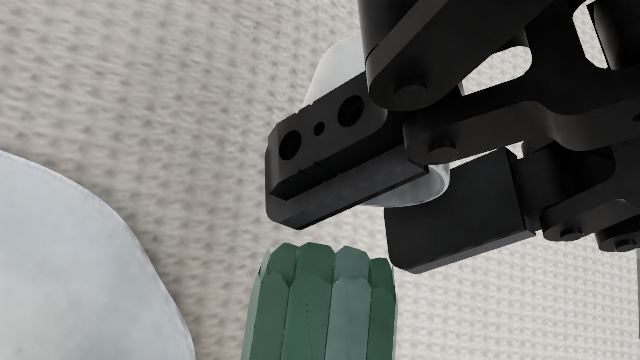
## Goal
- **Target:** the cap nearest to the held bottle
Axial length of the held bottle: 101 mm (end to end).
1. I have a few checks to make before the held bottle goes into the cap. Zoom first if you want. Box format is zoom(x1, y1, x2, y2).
zoom(190, 20, 520, 350)
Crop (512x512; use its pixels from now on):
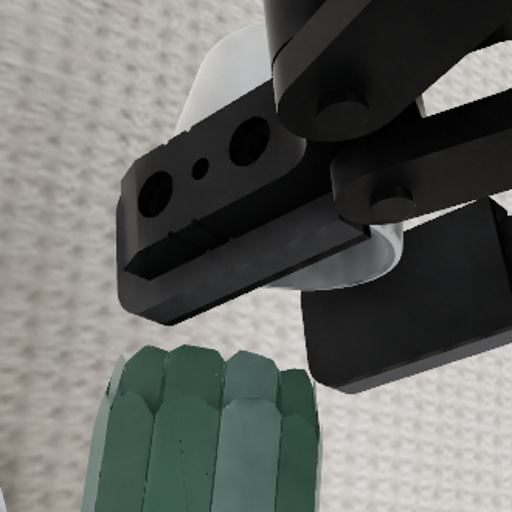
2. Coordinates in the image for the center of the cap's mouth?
[276, 250]
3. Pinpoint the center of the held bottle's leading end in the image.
[216, 373]
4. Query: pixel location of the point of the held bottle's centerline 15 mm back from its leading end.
[204, 475]
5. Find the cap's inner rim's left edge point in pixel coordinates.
[167, 239]
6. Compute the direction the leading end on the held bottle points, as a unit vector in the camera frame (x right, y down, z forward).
[0.11, -0.92, 0.38]
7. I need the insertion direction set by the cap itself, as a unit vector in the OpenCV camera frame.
[0.11, -0.93, 0.36]
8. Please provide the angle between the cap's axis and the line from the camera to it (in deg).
69 degrees
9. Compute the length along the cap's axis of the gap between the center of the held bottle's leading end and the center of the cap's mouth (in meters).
0.0213 m
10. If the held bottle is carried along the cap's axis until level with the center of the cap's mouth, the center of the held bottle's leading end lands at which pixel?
[229, 240]
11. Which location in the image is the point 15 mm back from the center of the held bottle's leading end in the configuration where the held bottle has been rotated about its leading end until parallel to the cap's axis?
[205, 476]
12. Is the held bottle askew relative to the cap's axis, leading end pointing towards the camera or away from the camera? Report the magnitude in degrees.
away, 2 degrees
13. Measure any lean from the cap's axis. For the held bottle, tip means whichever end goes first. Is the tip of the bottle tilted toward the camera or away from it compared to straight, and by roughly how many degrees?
Away from the camera, 2°
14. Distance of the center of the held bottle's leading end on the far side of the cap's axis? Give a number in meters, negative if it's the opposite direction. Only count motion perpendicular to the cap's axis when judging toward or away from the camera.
-0.0022
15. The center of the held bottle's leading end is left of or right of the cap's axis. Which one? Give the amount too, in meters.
left, 0.0075 m
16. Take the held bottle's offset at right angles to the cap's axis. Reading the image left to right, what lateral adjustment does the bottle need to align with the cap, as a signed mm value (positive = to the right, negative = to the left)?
+7.5 mm
